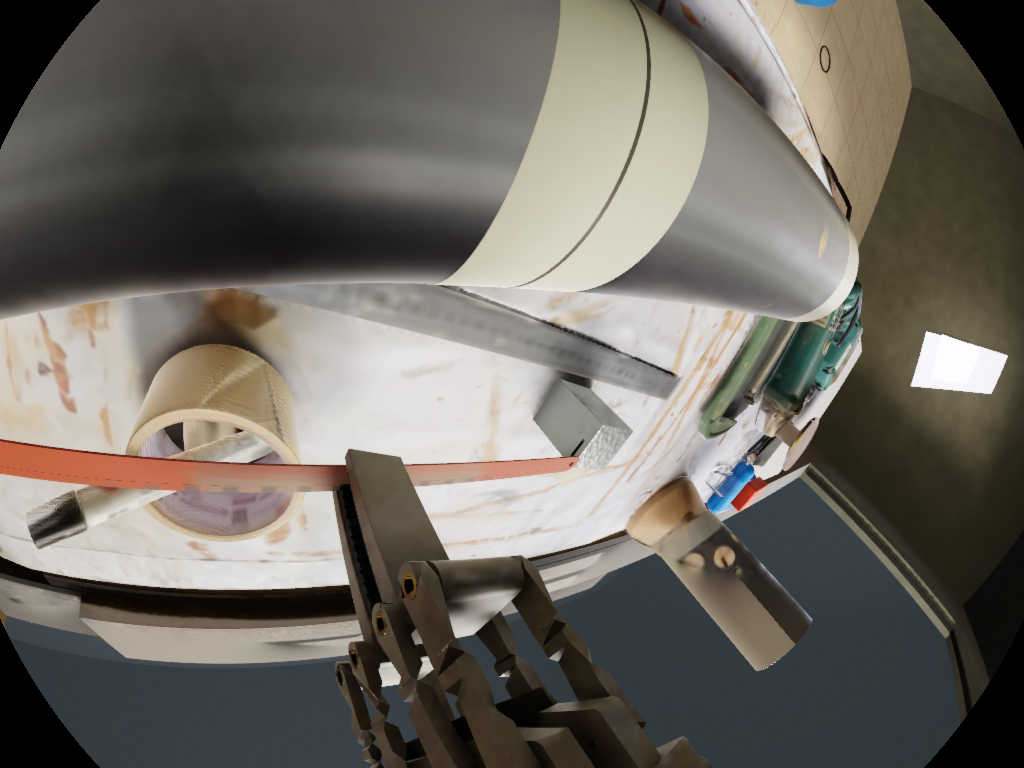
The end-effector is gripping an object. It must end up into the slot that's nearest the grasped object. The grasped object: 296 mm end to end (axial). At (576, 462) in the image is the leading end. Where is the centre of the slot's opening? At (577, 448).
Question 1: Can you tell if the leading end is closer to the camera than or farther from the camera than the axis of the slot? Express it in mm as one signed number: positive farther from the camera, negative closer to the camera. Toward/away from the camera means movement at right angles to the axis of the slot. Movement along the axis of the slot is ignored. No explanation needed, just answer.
-1
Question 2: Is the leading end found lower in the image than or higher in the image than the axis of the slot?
lower
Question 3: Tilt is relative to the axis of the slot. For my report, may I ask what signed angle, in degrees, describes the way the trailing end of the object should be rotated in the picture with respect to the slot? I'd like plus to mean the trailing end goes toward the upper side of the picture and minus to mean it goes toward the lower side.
+5°
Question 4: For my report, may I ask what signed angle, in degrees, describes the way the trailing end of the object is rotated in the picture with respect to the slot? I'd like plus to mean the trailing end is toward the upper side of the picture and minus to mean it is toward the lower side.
-5°
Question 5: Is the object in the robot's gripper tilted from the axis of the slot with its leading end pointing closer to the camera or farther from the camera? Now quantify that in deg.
farther, 9°
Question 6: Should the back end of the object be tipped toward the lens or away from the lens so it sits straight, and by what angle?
Away from the lens, 9°
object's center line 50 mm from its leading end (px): (530, 467)
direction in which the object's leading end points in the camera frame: [0.63, 0.12, 0.77]
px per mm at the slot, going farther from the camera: 1.2
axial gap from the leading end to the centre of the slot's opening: 1 mm
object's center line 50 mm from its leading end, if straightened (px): (520, 457)
